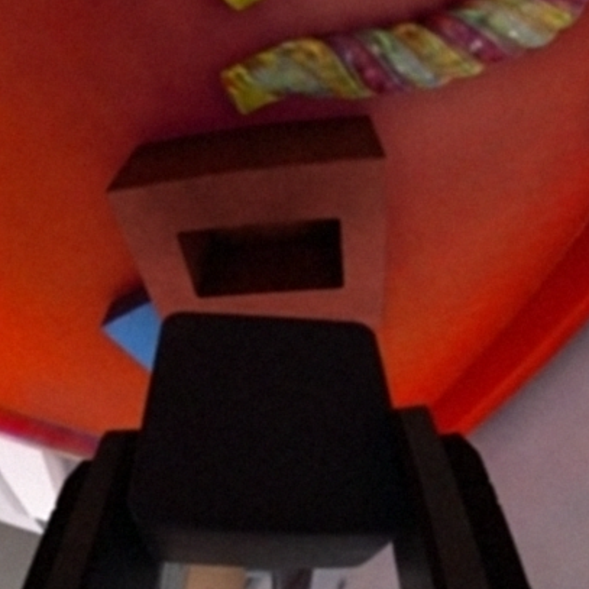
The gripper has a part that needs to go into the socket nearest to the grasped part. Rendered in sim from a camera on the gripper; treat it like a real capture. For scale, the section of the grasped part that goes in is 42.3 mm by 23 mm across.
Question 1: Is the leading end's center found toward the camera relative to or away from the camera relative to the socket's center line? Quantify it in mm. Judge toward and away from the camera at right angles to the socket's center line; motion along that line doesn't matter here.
toward, 2 mm

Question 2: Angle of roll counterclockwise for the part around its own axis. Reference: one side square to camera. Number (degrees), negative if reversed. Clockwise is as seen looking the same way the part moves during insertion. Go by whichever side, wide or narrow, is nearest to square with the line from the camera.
-7

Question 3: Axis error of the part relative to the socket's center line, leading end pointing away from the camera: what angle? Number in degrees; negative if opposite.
+1

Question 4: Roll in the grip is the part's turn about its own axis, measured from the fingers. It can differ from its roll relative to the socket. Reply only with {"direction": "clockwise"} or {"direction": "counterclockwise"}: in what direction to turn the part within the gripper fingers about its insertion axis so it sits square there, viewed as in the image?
{"direction": "counterclockwise"}

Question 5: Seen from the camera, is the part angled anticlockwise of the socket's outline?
No

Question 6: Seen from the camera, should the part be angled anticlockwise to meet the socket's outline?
Yes

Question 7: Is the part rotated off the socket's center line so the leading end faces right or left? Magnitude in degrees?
left, 5 degrees

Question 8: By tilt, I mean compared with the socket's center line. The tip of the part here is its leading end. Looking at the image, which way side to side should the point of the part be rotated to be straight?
Right

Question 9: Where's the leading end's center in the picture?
[264, 351]

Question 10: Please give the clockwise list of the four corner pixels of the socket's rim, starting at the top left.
[174, 232], [340, 216], [344, 288], [197, 298]

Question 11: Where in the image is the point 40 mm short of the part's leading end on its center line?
[267, 536]

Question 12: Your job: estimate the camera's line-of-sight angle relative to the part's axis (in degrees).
49 degrees

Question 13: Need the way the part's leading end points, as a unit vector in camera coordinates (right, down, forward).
[0.01, -0.74, 0.68]

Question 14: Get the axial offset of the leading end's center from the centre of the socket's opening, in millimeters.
34 mm

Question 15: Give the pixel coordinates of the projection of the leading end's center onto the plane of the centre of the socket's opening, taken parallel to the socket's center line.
[273, 255]
